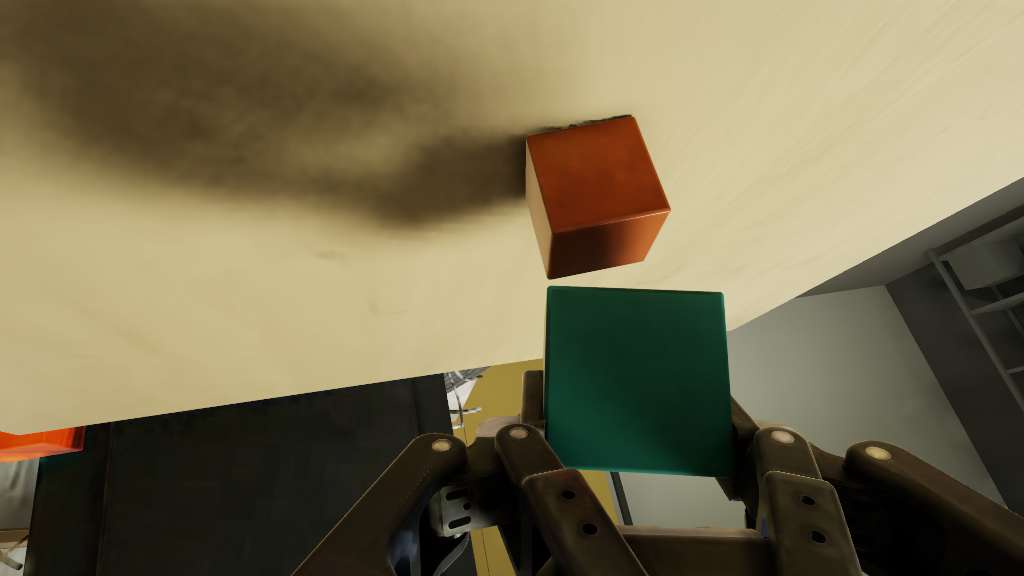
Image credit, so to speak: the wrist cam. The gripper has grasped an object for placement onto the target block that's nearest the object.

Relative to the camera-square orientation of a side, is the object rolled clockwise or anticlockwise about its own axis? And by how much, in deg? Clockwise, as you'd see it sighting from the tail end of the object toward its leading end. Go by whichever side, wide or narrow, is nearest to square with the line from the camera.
10° clockwise
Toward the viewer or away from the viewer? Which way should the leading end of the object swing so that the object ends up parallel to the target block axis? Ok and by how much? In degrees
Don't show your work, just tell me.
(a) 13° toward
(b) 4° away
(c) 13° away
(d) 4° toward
b
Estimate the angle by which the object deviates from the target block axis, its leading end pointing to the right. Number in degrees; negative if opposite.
16
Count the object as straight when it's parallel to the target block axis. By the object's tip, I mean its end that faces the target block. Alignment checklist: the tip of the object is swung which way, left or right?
right
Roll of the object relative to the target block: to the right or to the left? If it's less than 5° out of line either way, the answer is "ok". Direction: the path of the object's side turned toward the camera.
ok
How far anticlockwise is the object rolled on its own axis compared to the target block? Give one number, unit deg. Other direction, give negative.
2
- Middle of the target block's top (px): [604, 249]
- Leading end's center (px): [621, 305]
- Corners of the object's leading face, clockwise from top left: [547, 284], [726, 290], [676, 320], [543, 315]
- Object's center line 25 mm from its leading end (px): [621, 380]
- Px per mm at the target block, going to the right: 2.9
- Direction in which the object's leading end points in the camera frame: [0.05, -0.97, 0.24]
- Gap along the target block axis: 21.1 mm
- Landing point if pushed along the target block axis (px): [603, 249]
